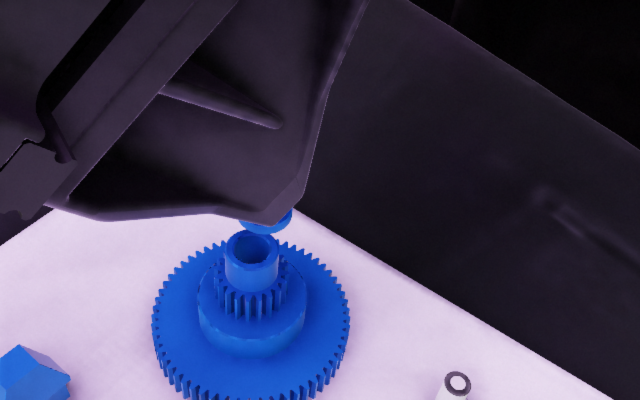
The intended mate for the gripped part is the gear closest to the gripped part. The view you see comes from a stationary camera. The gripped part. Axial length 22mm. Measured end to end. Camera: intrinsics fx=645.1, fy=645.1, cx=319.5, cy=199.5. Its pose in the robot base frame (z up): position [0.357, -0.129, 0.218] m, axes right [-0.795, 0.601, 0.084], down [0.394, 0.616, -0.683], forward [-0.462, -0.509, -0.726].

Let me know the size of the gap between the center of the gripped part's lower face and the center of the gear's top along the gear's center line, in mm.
15.8

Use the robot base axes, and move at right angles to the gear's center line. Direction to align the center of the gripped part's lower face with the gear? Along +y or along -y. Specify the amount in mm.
2.7 mm -y

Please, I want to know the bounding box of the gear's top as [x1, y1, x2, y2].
[224, 227, 279, 270]

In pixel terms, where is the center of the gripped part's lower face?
(264, 214)

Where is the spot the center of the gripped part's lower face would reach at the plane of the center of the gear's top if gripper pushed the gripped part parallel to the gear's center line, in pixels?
(263, 251)

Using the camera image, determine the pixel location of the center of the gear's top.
(252, 248)

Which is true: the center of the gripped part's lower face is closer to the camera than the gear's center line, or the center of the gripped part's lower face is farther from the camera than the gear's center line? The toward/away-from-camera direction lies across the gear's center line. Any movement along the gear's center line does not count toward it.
Closer

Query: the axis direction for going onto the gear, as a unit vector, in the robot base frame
[0.00, 0.00, -1.00]

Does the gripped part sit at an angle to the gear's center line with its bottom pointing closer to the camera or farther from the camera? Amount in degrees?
1 degree farther

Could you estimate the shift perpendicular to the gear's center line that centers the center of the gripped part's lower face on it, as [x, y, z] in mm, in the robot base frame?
[1.9, -2.7, 0.0]

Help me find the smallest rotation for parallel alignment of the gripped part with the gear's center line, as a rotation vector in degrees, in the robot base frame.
[1, 0, 0]
